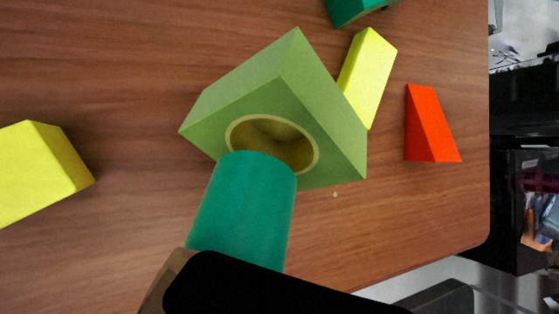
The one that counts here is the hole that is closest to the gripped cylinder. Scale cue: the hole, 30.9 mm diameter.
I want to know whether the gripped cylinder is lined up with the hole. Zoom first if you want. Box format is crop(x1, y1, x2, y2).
crop(170, 60, 380, 270)
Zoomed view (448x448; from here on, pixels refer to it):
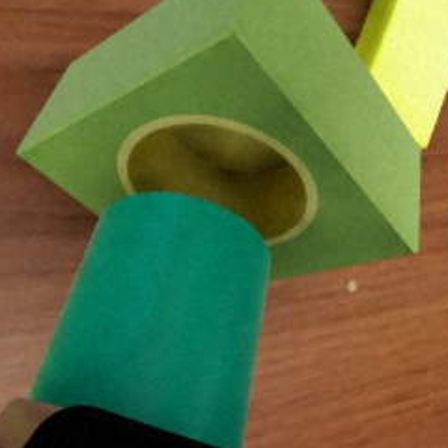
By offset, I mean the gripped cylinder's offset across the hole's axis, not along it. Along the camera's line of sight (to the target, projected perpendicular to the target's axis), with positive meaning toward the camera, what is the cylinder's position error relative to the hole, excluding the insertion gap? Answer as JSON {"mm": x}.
{"mm": -7.1}
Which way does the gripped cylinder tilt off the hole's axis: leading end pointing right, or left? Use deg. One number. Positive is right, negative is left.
-2
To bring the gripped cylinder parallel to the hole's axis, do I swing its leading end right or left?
Right
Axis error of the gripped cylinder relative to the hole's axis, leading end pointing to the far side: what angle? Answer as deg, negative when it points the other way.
+1
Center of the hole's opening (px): [215, 190]
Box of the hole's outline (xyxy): [127, 123, 307, 242]
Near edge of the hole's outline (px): [235, 130]
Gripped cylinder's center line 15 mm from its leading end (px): [161, 325]
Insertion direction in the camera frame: [0.22, -0.78, 0.59]
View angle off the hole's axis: 53°
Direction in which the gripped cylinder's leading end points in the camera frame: [0.18, -0.78, 0.60]
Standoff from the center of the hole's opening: 7.8 mm
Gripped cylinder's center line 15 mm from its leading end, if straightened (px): [158, 325]
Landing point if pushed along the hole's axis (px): [196, 209]
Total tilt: 2°
